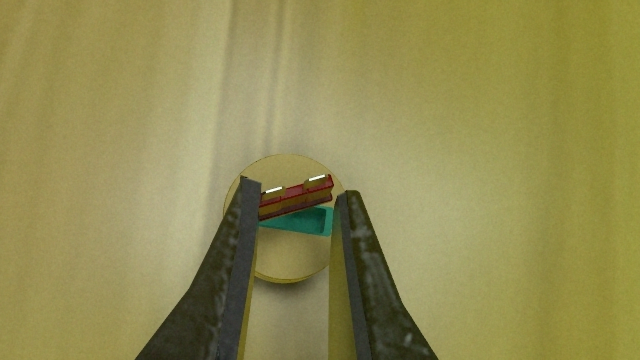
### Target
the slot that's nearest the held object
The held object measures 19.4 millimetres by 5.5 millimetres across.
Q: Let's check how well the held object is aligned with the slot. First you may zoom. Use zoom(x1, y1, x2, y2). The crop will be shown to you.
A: zoom(190, 140, 340, 290)
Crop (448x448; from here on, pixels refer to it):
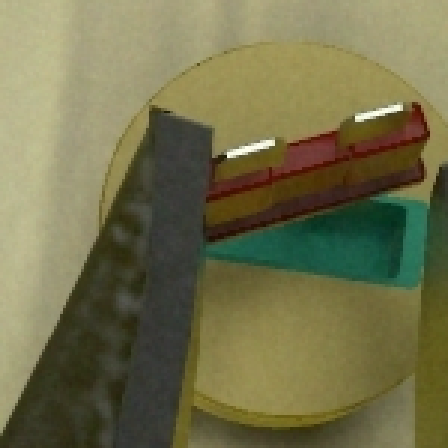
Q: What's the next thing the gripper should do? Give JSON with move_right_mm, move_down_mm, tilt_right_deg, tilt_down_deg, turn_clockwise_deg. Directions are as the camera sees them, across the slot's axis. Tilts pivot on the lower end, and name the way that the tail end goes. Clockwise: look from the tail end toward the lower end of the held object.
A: {"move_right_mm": 0.5, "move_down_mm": 0.0, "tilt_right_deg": 0, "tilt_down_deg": 2, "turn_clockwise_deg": 25}
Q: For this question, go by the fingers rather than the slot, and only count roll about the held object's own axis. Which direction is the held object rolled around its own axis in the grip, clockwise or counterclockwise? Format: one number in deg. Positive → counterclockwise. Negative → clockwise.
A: 21.1
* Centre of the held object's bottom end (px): (299, 184)
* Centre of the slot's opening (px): (291, 225)
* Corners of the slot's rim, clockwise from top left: (183, 171), (408, 206), (398, 279), (171, 245)
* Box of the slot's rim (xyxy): [171, 171, 408, 279]
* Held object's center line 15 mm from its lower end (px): (311, 144)
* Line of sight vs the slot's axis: 8.7°
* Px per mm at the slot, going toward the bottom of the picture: 11.0
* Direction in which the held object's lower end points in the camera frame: [-0.10, 0.23, 0.97]
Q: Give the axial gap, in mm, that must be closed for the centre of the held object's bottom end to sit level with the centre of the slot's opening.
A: Can't tell exactly from nearly end-on: roughly 14 to 33 mm. A look from the side would help.
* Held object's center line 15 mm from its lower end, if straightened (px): (312, 150)
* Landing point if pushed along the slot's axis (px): (285, 225)
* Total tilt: 1.8°
